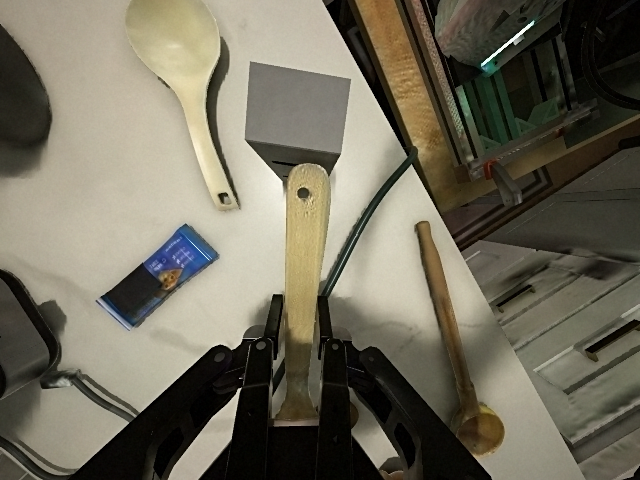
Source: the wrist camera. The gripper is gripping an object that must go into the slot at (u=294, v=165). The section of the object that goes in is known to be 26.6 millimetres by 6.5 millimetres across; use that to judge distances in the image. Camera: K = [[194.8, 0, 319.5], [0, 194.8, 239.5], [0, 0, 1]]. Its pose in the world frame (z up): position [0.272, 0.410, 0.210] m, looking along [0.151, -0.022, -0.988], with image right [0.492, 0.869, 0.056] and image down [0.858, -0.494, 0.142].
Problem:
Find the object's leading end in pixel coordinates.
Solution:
[310, 163]

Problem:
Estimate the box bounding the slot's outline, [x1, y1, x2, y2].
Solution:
[273, 161, 314, 168]

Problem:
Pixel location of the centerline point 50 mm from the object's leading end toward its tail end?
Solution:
[306, 241]

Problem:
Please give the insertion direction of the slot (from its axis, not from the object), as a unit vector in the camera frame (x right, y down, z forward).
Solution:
[0.12, -0.98, -0.13]

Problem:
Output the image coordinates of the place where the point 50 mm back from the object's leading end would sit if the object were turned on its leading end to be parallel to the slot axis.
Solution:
[301, 243]

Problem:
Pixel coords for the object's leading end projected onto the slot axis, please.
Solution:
[294, 167]

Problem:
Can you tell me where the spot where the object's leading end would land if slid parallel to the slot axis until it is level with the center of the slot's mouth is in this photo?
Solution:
[310, 160]

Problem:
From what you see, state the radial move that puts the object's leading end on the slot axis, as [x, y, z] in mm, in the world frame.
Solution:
[-6.6, -8.9, -18.2]

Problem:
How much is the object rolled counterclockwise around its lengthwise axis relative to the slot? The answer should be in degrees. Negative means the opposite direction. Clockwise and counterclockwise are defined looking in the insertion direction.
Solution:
-2

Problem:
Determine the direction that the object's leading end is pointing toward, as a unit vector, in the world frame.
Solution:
[-0.83, 0.54, 0.14]

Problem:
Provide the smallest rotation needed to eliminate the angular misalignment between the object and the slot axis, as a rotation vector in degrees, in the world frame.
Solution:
[-5, -7, -4]

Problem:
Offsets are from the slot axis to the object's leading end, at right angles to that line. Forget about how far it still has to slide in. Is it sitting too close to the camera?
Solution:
Yes

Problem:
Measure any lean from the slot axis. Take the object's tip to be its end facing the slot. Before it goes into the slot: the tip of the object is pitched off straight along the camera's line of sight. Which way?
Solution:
Toward the lens

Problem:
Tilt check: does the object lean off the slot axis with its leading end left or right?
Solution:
Left

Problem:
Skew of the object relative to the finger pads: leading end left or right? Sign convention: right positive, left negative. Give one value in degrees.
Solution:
-1

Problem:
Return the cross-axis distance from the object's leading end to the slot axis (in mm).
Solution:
21 mm
